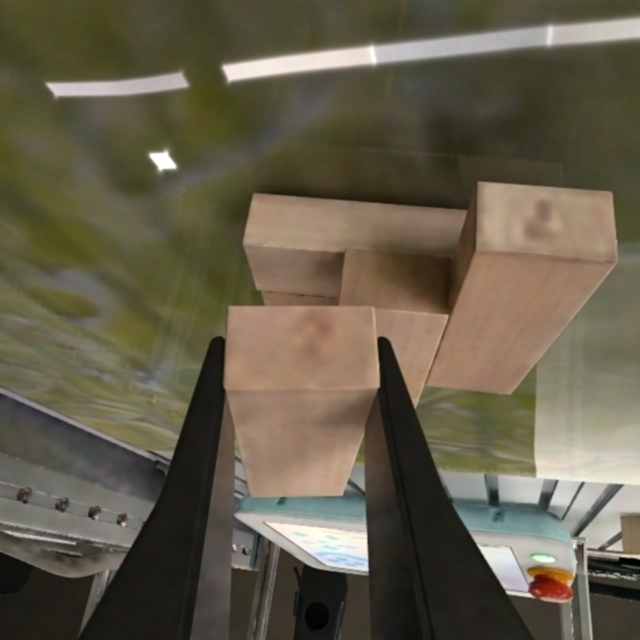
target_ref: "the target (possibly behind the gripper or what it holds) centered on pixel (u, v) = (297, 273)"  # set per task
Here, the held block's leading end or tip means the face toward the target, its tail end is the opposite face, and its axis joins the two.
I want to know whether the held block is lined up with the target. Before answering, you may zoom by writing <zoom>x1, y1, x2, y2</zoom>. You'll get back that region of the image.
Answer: <zoom>170, 120, 510, 460</zoom>
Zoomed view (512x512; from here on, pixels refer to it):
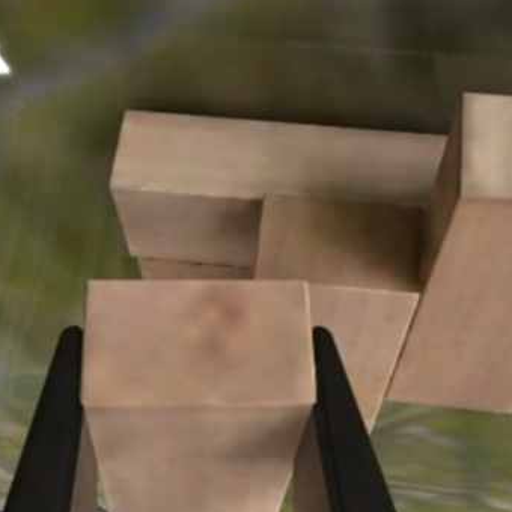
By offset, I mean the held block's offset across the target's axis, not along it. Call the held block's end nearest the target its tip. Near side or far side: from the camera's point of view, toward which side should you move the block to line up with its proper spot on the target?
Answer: Far side
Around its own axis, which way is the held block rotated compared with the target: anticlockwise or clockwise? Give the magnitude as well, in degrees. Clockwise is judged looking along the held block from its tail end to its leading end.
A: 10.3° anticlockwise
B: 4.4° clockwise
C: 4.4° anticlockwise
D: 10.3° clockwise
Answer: B
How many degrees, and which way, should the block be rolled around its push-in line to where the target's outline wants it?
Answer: 4.4° counterclockwise.
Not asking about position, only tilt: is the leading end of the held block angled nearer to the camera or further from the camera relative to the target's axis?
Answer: further
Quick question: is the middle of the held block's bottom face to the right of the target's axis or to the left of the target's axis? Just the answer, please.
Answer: right
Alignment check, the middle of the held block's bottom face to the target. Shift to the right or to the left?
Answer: left
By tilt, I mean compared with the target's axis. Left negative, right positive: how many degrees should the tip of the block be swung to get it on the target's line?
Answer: 8.4°
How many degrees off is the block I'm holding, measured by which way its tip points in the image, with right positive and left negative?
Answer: -8.4°
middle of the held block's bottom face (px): (192, 407)
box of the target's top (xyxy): [106, 184, 266, 270]
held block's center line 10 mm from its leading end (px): (193, 474)
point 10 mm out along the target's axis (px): (182, 284)
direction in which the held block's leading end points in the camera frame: [-0.03, -0.88, 0.48]
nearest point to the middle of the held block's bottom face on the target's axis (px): (160, 417)
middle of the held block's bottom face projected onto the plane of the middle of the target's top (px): (222, 212)
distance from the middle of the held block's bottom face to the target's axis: 9.0 mm
